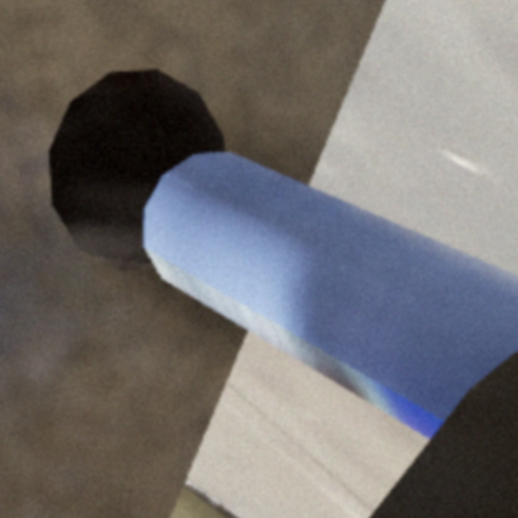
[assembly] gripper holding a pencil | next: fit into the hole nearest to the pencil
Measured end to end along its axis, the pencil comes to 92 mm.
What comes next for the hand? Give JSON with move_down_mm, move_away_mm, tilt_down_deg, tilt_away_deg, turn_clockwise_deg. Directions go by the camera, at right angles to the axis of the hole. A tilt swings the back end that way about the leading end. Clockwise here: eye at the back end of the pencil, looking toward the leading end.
{"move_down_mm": -2.8, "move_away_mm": -0.2, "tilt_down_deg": -9, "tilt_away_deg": 6, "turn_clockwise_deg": 0}
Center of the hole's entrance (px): [139, 170]
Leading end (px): [211, 223]
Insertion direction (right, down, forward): [-0.50, -0.06, 0.86]
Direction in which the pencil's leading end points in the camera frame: [-0.39, -0.21, 0.90]
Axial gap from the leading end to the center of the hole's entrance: 8.6 mm
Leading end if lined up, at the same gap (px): [210, 173]
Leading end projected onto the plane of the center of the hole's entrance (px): [140, 217]
